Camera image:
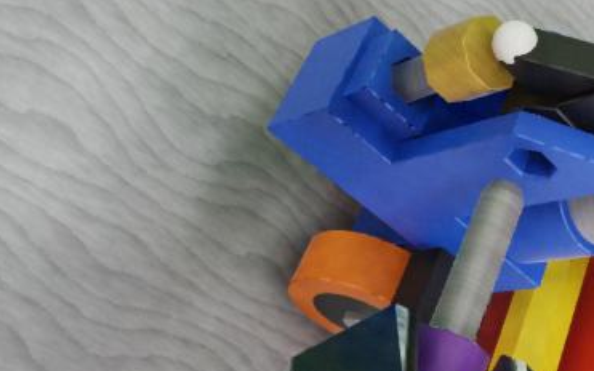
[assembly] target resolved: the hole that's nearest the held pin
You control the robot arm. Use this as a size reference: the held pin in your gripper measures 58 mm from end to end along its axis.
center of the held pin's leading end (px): [507, 187]
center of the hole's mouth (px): [530, 164]
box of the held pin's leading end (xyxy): [488, 176, 525, 196]
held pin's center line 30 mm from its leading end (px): [448, 340]
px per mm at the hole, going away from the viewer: 2.7
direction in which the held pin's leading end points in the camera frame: [0.34, -0.82, 0.46]
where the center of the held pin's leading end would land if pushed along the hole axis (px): [518, 158]
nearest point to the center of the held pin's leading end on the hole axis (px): [519, 192]
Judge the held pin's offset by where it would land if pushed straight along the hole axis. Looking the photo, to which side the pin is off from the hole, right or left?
Left
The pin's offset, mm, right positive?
-3 mm
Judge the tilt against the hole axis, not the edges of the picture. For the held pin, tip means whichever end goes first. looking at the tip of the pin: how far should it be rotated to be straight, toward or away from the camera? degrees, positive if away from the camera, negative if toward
+6°
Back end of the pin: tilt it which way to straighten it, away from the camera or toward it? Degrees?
Toward the camera, 6°
